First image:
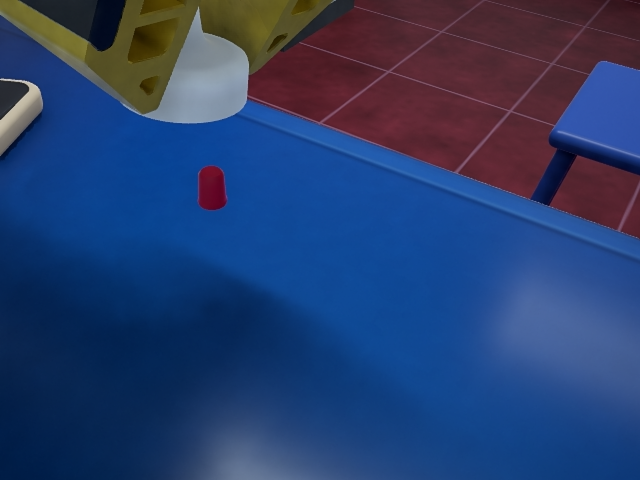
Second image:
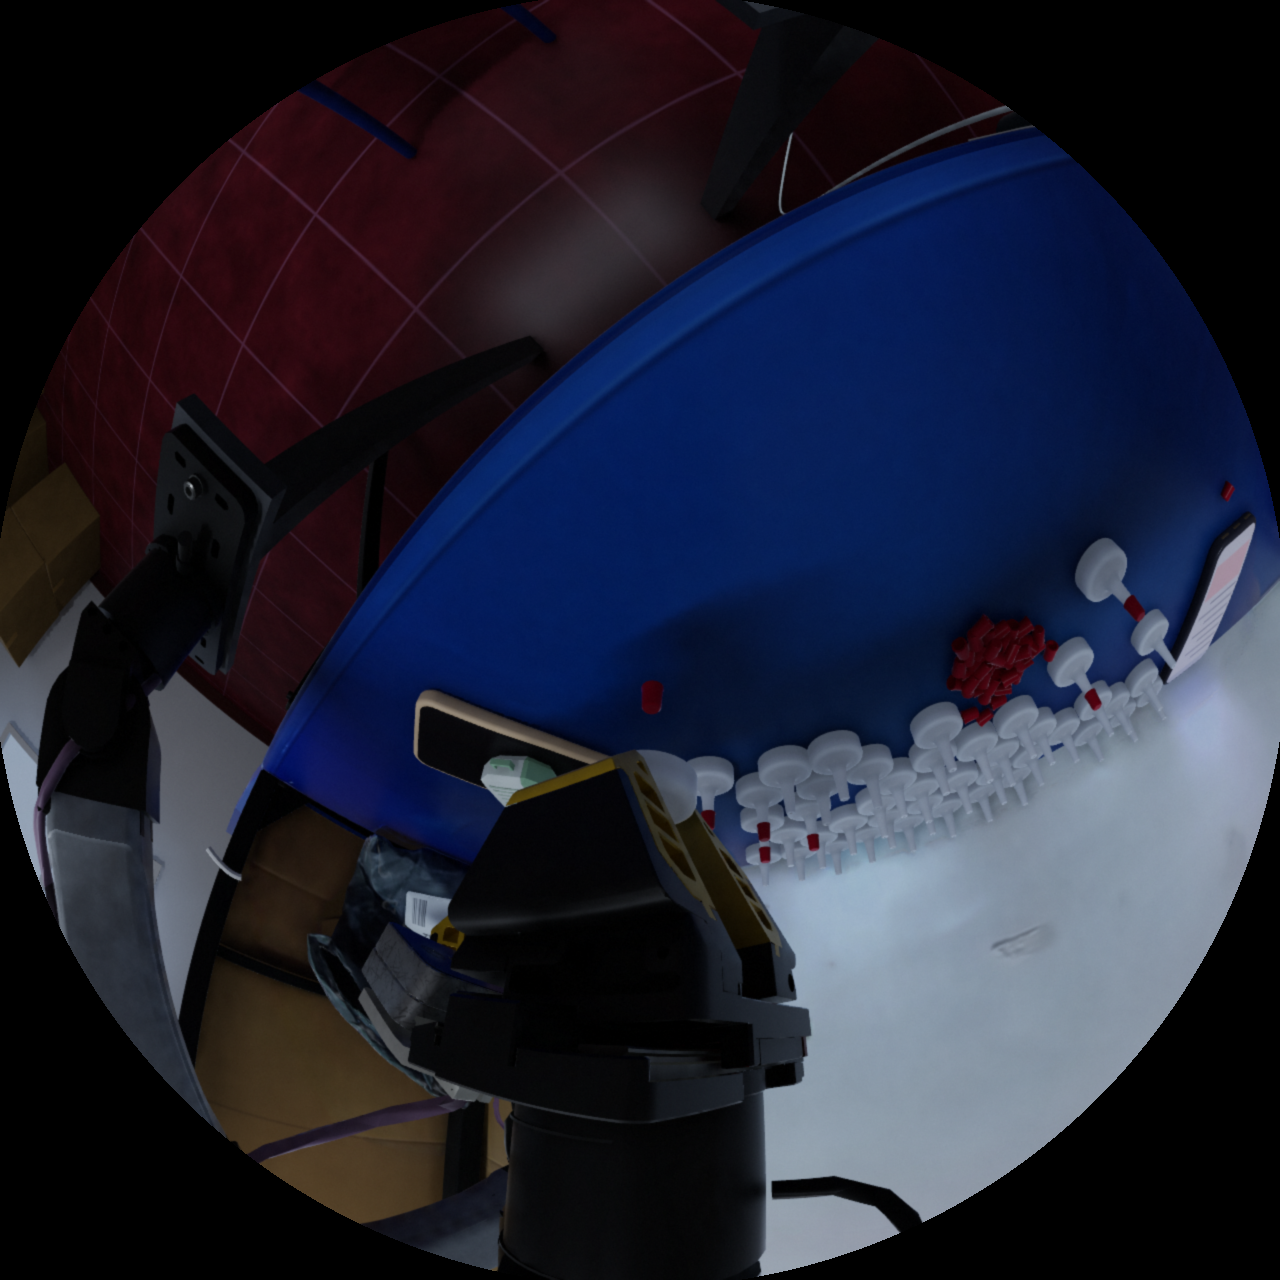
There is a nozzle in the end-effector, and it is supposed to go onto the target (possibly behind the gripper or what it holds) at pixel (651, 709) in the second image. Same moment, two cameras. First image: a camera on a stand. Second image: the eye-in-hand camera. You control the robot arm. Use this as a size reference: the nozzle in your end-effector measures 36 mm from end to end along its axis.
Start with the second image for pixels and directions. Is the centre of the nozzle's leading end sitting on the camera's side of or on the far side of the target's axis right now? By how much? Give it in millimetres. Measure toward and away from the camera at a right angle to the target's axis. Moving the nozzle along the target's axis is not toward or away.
Far side, 6.2 mm
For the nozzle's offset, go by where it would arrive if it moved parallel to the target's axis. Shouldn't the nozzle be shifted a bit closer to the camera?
Yes
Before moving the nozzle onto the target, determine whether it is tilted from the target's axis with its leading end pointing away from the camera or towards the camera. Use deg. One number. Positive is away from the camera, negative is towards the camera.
5.3
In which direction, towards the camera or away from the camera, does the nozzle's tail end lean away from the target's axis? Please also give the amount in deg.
Towards, 5.3°
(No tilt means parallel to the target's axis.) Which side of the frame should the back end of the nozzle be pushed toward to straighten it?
Right
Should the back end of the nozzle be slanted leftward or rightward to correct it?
It should be slanted rightward.
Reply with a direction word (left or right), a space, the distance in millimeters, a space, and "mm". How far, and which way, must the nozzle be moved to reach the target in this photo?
left 1.1 mm
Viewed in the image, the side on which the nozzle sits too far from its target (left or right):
Right
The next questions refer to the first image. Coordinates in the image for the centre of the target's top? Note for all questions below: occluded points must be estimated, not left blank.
(210, 171)
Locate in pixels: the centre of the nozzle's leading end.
(182, 94)
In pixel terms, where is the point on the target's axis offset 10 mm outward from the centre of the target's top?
(208, 140)
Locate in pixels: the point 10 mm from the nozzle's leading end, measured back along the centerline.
(183, 56)
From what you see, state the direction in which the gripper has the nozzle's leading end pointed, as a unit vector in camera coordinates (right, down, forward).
[-0.13, 0.81, 0.58]
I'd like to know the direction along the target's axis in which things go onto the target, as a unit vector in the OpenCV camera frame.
[-0.06, 0.76, 0.64]
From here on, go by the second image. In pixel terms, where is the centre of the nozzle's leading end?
(650, 778)
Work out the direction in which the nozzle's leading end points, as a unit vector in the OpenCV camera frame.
[0.11, -0.61, 0.78]
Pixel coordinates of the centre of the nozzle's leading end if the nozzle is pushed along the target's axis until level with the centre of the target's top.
(653, 719)
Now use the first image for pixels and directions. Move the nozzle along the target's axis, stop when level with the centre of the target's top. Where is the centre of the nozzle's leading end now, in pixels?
(189, 176)
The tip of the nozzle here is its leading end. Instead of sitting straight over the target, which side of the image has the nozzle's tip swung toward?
Left
